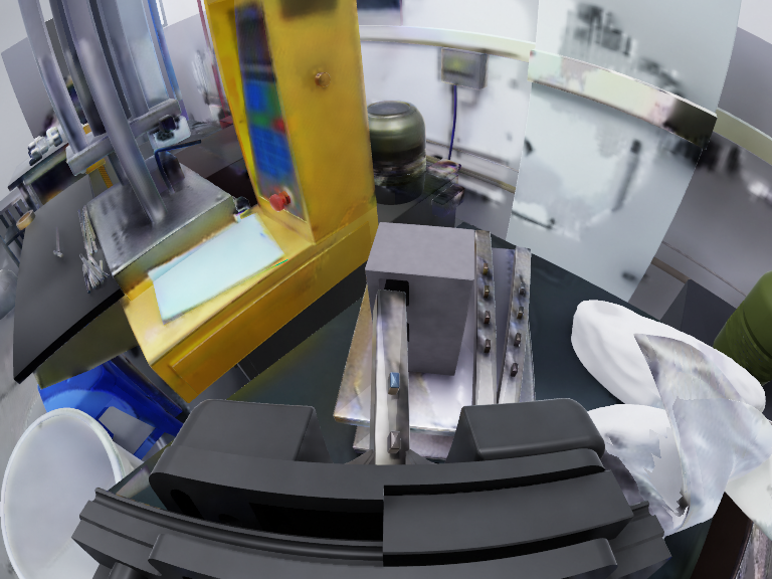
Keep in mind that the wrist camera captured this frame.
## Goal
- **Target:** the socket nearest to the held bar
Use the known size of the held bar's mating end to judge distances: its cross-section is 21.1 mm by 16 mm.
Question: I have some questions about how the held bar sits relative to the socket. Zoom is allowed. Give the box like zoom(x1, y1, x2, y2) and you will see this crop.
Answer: zoom(310, 250, 470, 410)
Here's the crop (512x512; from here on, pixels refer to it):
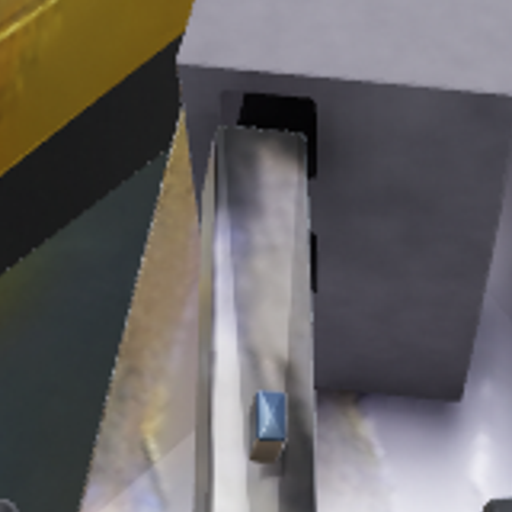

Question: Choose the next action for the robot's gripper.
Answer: Tilt the held bar's rear end 10 degrees left, pivoting on its leading end. Twist it 11 degrees counterclockwise, as seen from its rear end. Move the held bar 0.0020 m right and 0.0006 m toward the camera. Then push it straight in.

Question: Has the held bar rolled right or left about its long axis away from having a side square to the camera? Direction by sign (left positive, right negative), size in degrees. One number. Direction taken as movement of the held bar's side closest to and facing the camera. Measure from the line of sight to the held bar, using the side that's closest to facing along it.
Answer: -9

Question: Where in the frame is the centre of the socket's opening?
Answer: (269, 136)

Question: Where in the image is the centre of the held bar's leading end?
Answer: (252, 162)

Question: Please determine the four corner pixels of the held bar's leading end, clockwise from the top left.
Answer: (216, 120), (306, 129), (285, 200), (202, 192)

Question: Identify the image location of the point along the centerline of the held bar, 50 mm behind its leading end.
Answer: (252, 413)

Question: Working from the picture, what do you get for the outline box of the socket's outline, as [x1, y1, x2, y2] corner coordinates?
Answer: [218, 89, 316, 180]

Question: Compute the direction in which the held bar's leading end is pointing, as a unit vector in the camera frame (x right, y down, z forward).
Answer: [0.00, -0.76, 0.64]

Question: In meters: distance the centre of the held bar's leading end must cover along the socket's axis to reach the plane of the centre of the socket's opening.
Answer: 0.0064 m

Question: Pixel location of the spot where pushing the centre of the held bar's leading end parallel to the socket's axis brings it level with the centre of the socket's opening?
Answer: (258, 136)
